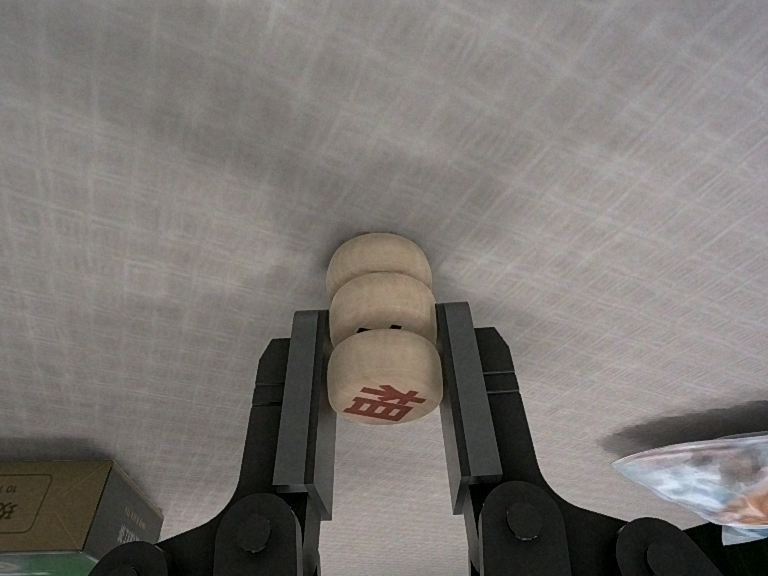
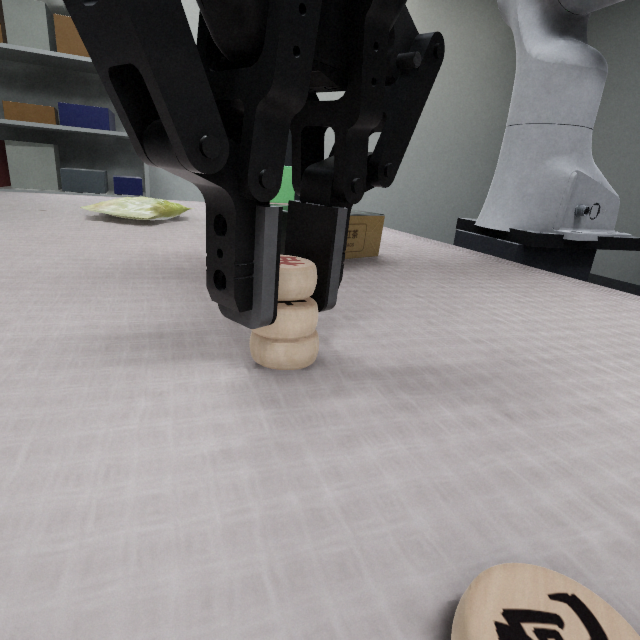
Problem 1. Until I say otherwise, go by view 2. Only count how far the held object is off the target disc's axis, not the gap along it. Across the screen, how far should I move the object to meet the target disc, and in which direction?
1.4 mm to the right

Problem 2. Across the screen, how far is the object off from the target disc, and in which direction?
1.4 mm to the left

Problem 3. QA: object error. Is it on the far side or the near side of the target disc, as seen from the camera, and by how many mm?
Far side, 2.1 mm

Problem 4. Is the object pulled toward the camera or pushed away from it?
pushed

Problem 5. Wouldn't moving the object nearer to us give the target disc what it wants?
Yes
